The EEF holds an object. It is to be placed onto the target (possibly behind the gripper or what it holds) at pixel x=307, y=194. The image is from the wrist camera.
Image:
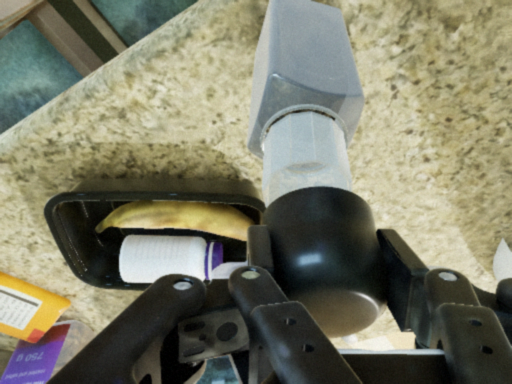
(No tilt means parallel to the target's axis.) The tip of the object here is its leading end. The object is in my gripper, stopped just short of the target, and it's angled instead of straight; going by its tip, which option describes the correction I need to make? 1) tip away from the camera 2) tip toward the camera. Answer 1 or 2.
1
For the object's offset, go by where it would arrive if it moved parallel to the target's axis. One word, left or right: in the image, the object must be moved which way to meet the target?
left
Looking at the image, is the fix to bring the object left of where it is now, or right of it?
The fix is to bring it left.
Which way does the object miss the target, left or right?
right
